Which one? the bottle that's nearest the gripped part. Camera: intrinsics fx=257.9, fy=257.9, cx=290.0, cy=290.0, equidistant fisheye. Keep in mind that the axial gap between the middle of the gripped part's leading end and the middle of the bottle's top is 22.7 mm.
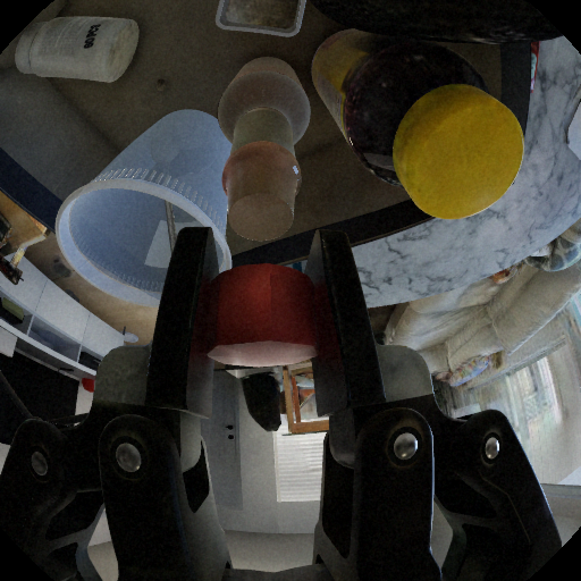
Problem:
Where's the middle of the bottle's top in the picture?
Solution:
(260, 219)

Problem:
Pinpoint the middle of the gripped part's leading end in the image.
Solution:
(261, 293)

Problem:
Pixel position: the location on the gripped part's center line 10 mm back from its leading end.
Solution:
(262, 335)

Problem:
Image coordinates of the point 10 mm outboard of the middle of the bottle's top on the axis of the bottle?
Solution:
(260, 245)

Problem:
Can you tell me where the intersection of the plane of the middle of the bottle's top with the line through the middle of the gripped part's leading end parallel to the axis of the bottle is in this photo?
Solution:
(261, 223)

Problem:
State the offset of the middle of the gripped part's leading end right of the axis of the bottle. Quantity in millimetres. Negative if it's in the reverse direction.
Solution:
0

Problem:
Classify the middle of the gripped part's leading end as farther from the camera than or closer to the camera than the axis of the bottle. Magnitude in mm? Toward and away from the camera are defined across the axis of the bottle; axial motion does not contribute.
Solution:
2 mm farther

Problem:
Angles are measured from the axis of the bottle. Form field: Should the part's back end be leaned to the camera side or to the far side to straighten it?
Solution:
The back end should be leaned 5° to the camera side.

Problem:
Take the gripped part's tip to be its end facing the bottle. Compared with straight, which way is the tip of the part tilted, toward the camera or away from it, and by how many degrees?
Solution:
Toward the camera, 5°
